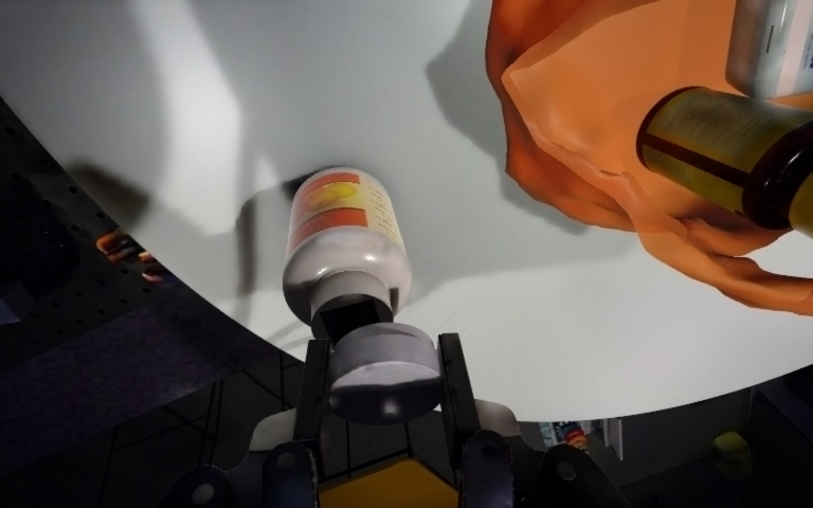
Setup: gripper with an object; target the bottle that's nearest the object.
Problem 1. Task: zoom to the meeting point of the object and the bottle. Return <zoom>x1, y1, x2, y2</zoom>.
<zoom>220, 240, 460, 480</zoom>
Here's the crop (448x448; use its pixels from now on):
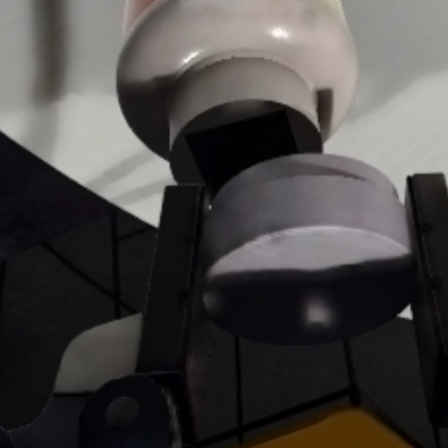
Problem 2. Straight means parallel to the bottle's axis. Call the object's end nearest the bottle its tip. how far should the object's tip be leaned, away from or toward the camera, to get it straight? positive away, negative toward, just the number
+6°
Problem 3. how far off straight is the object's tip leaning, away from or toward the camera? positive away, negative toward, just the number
-6°
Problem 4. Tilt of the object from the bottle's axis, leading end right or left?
right
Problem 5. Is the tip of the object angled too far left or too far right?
Too far right
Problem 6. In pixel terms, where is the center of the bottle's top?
(247, 157)
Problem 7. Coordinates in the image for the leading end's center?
(305, 213)
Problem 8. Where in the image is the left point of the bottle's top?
(169, 169)
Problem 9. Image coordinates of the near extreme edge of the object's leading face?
(299, 154)
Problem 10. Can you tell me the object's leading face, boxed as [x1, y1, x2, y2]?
[210, 153, 399, 265]
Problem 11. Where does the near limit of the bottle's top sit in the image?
(238, 99)
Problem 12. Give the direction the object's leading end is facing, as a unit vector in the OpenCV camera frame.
[-0.10, -0.66, 0.75]
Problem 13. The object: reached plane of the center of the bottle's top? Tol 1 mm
no
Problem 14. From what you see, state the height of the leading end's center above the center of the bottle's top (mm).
17
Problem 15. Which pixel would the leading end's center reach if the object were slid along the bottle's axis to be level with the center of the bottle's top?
(295, 150)
